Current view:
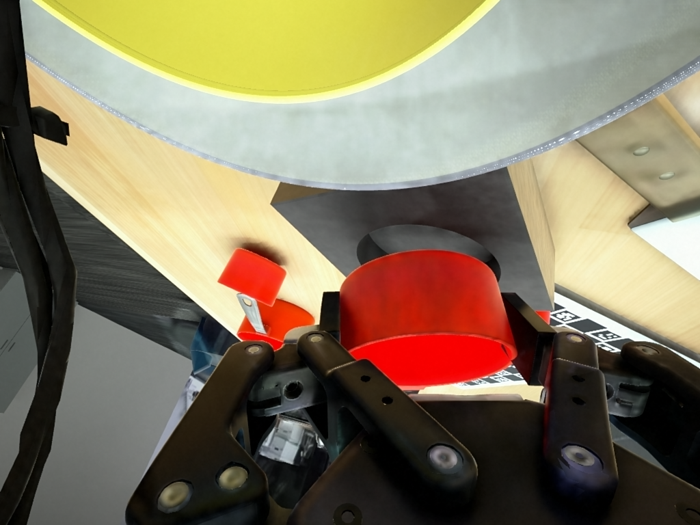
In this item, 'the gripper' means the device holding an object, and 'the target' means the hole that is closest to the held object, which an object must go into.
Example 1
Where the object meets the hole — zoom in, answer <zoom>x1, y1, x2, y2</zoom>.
<zoom>320, 100, 630, 410</zoom>
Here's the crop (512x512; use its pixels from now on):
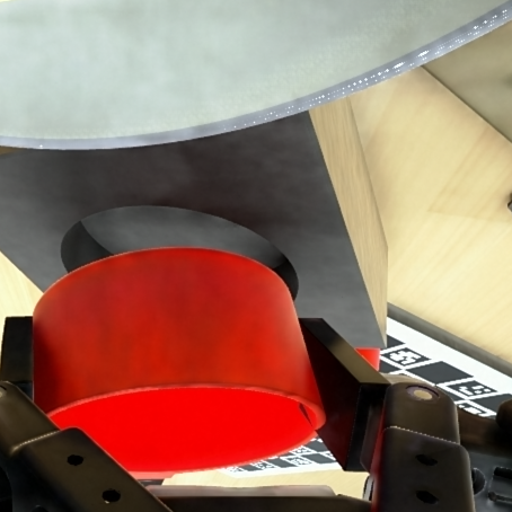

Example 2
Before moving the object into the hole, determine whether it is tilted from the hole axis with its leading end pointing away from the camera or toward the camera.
away

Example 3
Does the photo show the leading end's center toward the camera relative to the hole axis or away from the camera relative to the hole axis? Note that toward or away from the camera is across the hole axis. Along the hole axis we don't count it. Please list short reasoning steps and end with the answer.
Leading end at [156, 312], hole at [173, 276]
Gap along the axis ≈ 24.8 mm
Pushed straight in, it lands at [172, 239]
Its miss has a component of 36.0 px toward the camera
Scale that way ≈ 1.64 px/mm
Offset = 36.0 / 1.64 = 22.0 mm
Final answer: toward

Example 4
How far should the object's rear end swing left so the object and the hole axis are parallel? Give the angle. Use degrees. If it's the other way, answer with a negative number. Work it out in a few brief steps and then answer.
Leading end at [156, 312]
30 mm back along its center line: [168, 416]
If it were straight, that would be at [135, 414]
The difference has a component of 33.3 px right
At about 3.99 px/mm, that's 33.3 / 3.99 = 8.3 mm
Its rear end leans asin(8.3 / 30) = 16° that way, so its leading end points left
Final answer: 16

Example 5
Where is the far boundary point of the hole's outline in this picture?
[162, 324]

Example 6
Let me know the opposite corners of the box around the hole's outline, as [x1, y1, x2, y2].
[60, 205, 298, 330]

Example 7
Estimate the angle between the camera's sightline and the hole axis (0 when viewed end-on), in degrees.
61°

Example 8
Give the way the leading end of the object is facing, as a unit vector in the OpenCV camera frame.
[-0.01, -0.85, 0.53]

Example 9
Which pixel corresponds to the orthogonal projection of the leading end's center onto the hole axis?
[158, 344]
